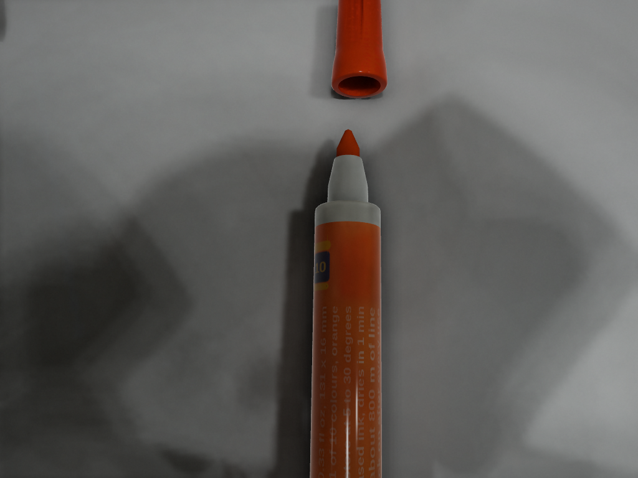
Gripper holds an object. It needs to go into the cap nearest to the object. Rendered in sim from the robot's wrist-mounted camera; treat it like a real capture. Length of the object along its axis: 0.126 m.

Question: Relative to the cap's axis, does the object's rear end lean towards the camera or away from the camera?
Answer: towards

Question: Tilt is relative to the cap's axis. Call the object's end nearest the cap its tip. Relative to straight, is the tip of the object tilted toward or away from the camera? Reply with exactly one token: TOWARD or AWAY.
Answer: AWAY
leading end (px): (348,129)
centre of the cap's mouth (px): (359,86)
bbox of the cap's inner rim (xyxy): [338, 76, 380, 95]
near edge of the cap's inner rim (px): (359,76)
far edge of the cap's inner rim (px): (359,95)
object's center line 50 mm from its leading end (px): (346,323)
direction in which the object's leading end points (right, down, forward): [0.02, -0.98, 0.22]
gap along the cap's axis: 11.9 mm
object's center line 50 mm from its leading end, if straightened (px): (346,323)
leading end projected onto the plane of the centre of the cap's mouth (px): (348,86)
